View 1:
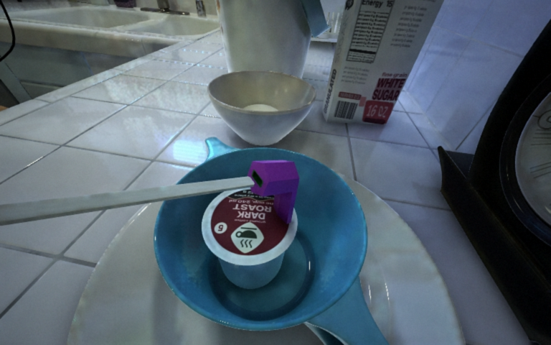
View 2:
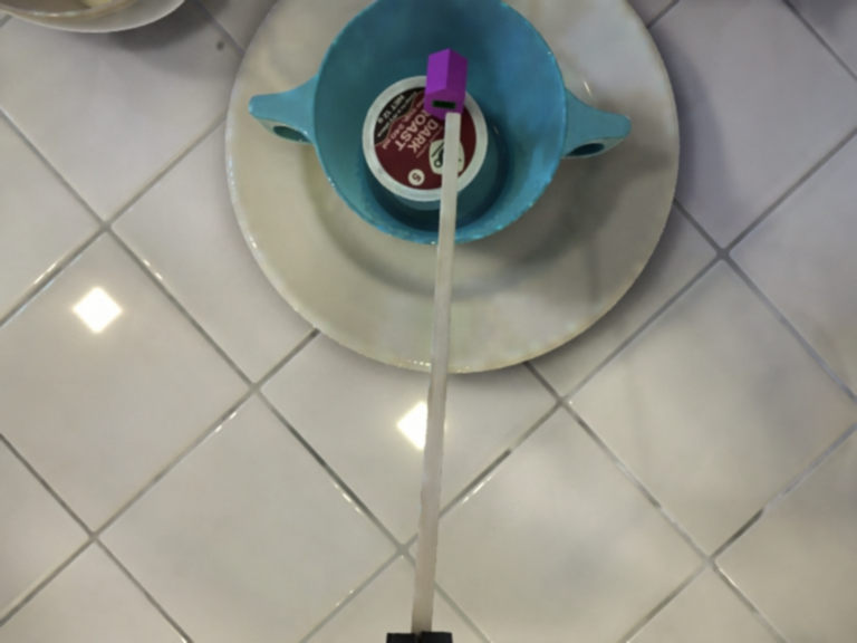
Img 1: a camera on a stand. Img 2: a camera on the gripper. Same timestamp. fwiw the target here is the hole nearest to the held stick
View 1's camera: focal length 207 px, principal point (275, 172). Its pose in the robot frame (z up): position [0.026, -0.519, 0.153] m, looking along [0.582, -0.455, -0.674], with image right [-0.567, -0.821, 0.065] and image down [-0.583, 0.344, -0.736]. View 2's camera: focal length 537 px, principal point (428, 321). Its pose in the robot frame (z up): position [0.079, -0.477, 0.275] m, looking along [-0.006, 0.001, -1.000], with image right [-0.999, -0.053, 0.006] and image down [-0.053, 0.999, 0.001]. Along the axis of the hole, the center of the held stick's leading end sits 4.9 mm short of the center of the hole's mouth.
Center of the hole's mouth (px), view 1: (257, 178)
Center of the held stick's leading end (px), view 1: (251, 181)
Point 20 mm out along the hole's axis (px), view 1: (208, 183)
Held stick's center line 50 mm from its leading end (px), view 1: (57, 206)
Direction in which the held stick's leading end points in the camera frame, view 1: [0.77, -0.08, 0.63]
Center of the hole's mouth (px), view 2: (443, 104)
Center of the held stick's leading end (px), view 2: (453, 113)
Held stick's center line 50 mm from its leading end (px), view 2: (444, 252)
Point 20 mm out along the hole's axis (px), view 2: (439, 154)
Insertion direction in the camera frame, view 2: [0.08, -0.94, 0.33]
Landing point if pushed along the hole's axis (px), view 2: (454, 101)
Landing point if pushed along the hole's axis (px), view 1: (262, 180)
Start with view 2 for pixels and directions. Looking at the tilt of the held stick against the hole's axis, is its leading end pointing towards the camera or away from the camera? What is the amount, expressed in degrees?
Towards, 0.7°
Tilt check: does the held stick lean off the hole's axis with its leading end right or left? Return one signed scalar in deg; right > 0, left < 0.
-0.7
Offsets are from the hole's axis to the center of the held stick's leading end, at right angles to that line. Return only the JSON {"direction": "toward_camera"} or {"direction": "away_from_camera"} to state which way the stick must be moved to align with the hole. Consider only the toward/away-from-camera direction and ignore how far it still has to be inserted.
{"direction": "away_from_camera"}
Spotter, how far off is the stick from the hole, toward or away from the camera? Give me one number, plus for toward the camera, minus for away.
+2 mm
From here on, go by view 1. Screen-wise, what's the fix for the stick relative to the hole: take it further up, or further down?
Take it further up on the screen.
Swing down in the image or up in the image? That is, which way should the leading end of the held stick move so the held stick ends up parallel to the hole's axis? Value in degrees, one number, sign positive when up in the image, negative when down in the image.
-1.0
